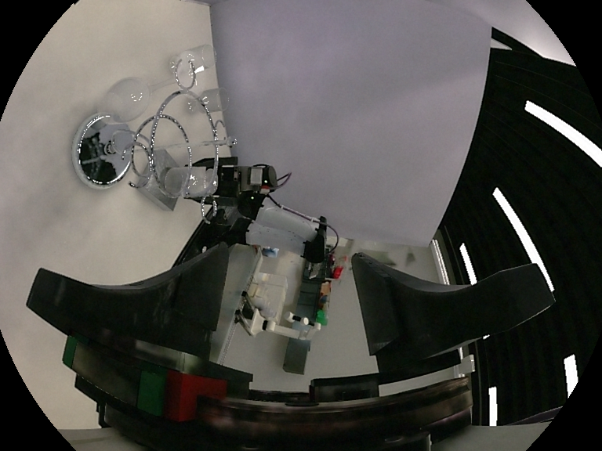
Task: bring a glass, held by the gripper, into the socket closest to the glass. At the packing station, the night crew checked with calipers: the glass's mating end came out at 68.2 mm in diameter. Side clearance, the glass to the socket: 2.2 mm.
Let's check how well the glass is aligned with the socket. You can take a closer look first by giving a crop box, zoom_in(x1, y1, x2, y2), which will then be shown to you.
zoom_in(150, 130, 250, 230)
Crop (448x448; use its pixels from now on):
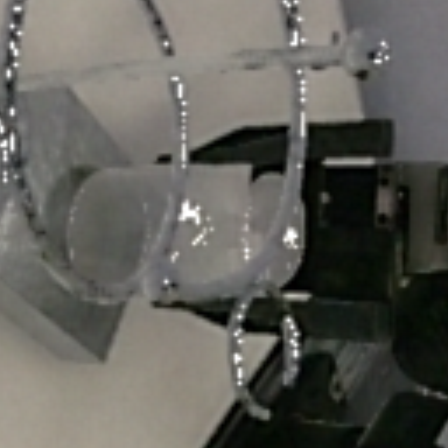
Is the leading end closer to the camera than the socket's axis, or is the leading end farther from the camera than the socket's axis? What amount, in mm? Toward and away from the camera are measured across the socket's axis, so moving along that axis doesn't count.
Unclear from this view: probably between 7.0 mm closer and 6.0 mm farther. A closer look or another angle would help.
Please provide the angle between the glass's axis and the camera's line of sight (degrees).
47°
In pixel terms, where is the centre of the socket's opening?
(84, 230)
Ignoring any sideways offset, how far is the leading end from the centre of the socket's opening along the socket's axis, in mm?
Unclear from this far: roughly 0 to 44 mm. A closer look would settle it.
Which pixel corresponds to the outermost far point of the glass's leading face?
(148, 231)
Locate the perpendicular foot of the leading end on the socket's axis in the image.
(105, 229)
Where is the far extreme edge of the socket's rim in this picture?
(125, 229)
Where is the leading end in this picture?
(109, 231)
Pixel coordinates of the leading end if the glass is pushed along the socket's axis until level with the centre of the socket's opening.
(88, 231)
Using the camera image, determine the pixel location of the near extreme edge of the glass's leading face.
(66, 231)
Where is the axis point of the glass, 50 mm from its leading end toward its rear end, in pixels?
(177, 230)
